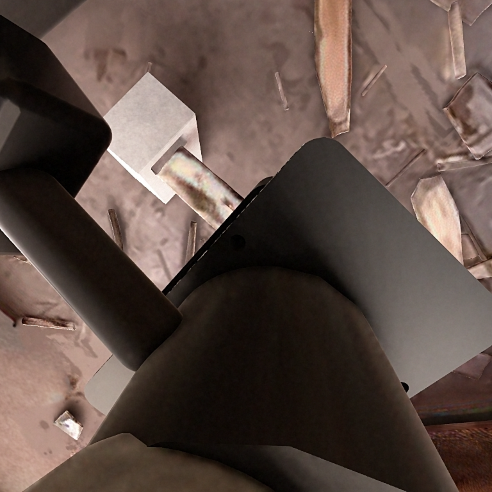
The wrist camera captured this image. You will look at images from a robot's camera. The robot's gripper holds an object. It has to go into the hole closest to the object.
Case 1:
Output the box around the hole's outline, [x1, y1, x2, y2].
[150, 131, 187, 176]

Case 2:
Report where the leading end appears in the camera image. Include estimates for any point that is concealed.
[169, 160]

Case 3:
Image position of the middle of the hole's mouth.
[170, 154]

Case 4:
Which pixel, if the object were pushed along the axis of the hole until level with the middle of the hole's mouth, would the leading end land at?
[166, 158]

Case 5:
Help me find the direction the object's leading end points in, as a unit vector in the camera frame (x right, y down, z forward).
[-0.76, -0.65, -0.09]

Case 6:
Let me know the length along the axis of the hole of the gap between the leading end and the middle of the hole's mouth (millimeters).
2 mm

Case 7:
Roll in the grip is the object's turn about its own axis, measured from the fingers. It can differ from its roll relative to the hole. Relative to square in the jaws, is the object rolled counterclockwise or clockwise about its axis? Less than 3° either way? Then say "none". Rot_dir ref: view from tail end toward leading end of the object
Clockwise

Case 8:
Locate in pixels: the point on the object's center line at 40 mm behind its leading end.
[224, 208]

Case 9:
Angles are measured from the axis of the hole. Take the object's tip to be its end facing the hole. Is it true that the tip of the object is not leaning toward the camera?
No

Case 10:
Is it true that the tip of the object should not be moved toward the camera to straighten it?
Yes
